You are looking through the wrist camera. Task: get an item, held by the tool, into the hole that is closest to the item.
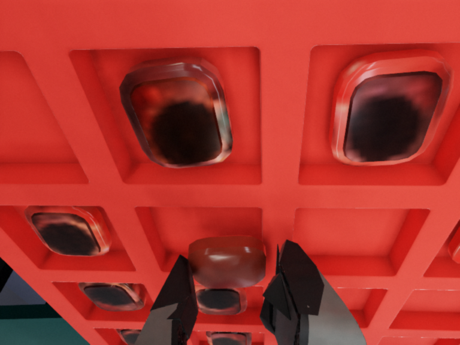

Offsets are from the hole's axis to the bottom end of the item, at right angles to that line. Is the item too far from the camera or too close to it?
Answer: Too far from the camera, by 1.9 mm.
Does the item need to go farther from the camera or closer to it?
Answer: Closer to the camera, by 1.9 mm.
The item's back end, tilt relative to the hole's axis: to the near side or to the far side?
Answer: Far side
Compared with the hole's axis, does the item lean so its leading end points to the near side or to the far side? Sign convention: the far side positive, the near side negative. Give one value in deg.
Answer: -6
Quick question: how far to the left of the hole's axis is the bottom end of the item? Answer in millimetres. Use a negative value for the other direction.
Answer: -10.4
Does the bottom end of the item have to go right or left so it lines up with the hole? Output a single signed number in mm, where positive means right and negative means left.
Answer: -10.4
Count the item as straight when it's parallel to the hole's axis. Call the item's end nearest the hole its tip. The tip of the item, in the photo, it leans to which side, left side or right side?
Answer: left
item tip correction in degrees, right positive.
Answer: 4
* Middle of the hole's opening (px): (205, 244)
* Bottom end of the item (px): (227, 253)
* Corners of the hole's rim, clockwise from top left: (133, 207), (264, 205), (263, 274), (160, 273)
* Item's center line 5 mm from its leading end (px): (228, 264)
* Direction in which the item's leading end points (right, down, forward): [-0.02, -0.77, 0.64]
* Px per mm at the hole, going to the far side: 1.3
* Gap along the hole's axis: 2.8 mm
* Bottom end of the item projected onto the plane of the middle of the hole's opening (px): (228, 248)
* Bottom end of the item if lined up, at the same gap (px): (204, 249)
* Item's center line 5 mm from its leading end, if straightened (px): (227, 263)
